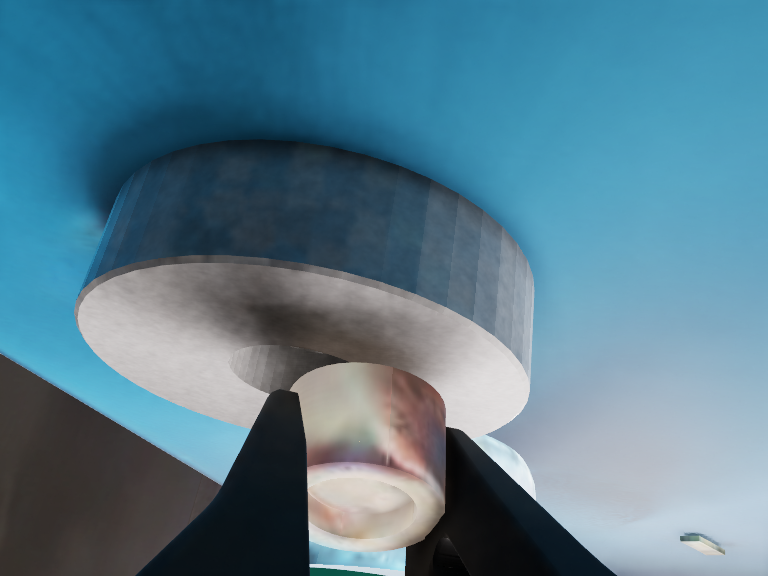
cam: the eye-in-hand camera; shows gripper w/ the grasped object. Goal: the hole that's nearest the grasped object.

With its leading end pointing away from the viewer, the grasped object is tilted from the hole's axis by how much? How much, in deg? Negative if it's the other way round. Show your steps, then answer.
If it were straight, the grasped object would be seen about 71° from end-on
It's seen about 57° from end-on
Its back end leans 71 - 57 = 14° toward the viewer, so its leading end points away from the viewer
Answer: 14
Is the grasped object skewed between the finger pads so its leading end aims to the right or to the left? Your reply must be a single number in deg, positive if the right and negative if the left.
1
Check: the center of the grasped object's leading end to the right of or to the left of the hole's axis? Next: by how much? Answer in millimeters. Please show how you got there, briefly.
Leading end at (366, 409), hole at (302, 377)
Gap along the axis ≈ 5.6 mm
Pushed straight in, it lands at (372, 372)
Its miss has a component of 67.6 px to the right
Scale that way ≈ 6.87 px/mm
Offset = 67.6 / 6.87 = 9.8 mm
Answer: Right, 9.8 mm
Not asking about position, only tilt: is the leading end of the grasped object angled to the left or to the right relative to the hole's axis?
Left
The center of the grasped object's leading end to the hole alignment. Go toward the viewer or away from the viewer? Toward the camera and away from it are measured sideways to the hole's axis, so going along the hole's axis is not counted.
Away
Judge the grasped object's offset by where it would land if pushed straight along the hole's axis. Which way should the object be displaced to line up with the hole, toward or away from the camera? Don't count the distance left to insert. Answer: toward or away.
away
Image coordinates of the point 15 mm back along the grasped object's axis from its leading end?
(357, 512)
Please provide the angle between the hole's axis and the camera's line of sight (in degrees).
69°
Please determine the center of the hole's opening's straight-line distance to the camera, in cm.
11.0 cm
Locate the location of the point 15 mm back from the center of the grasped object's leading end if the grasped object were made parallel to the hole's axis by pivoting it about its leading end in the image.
(348, 520)
